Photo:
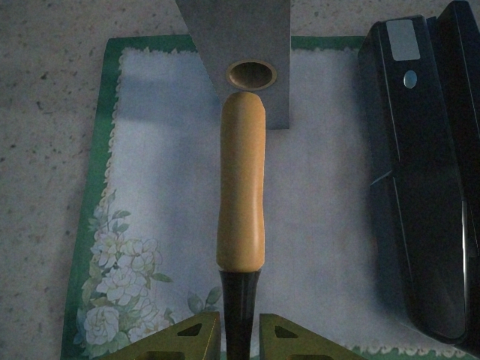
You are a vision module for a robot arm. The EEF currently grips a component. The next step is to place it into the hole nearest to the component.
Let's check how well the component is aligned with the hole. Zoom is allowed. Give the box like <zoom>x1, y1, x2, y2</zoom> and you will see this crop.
<zoom>110, 0, 390, 280</zoom>
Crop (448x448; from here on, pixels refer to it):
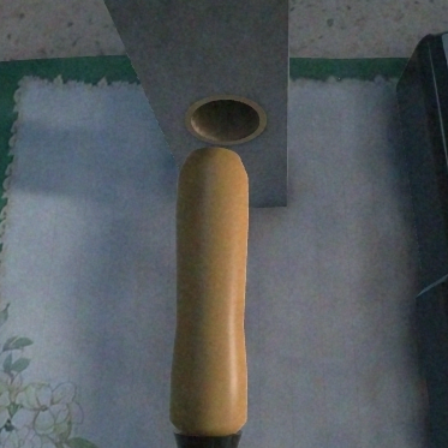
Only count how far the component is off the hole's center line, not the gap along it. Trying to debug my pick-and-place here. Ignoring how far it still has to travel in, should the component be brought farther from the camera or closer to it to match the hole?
Farther
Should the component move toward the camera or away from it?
away
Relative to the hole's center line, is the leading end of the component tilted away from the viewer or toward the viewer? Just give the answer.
Toward
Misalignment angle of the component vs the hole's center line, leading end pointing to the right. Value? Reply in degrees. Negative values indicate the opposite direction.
-1
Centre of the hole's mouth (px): (225,122)
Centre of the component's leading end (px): (213,155)
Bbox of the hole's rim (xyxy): [191, 99, 260, 141]
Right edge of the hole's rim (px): (259,122)
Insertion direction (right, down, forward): [0.03, -0.97, 0.25]
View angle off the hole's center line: 55°
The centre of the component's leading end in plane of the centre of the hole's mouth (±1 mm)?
No
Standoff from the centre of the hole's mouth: 12.3 mm
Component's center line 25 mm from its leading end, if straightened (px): (209,271)
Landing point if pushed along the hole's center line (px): (214,103)
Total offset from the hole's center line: 6.8 mm
